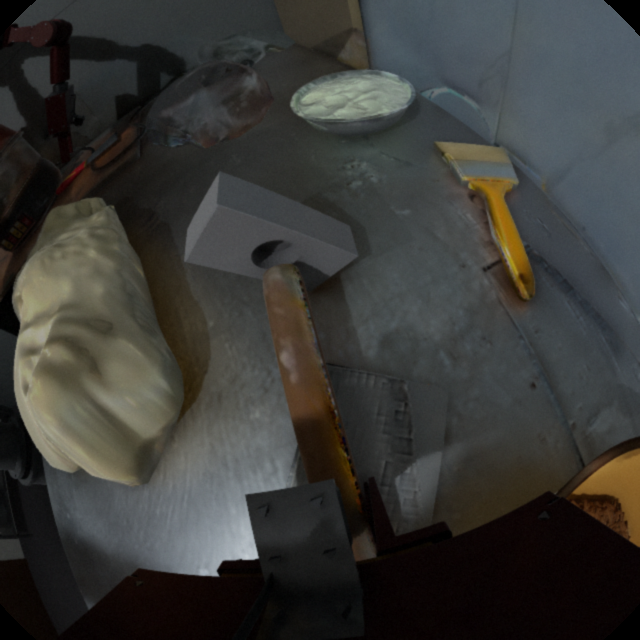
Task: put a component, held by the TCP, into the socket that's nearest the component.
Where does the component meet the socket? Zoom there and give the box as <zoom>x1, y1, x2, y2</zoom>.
<zoom>220, 210, 420, 410</zoom>
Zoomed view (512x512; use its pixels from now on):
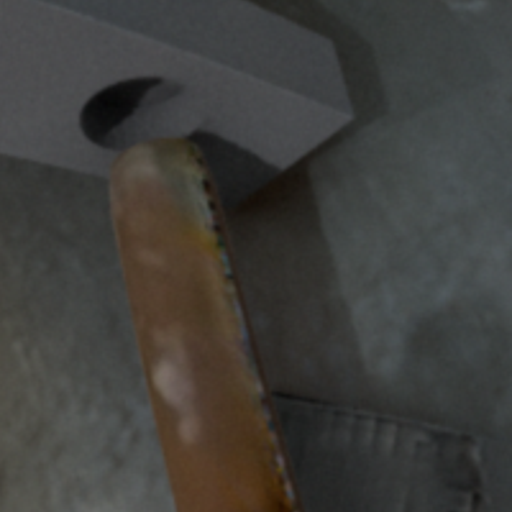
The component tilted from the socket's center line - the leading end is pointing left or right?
left
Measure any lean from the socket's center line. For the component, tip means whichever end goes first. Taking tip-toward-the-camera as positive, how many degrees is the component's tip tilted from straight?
2.0 degrees
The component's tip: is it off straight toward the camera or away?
Toward, by 2.0°.
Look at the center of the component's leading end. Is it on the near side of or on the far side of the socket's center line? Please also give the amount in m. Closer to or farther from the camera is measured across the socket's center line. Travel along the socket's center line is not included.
far side, 0.009 m
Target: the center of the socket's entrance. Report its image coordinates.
x=142, y=117
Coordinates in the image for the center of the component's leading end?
x=154, y=158
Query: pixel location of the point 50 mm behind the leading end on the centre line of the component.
x=198, y=336
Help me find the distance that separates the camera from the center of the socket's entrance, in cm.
19.5 cm
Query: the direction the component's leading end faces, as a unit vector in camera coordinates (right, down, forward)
[-0.26, -0.90, 0.34]
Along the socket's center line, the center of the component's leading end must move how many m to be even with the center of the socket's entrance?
0.007 m
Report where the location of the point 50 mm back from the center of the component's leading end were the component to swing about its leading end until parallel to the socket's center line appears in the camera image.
x=177, y=338
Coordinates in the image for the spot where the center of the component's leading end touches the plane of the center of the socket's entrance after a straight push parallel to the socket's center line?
x=151, y=137
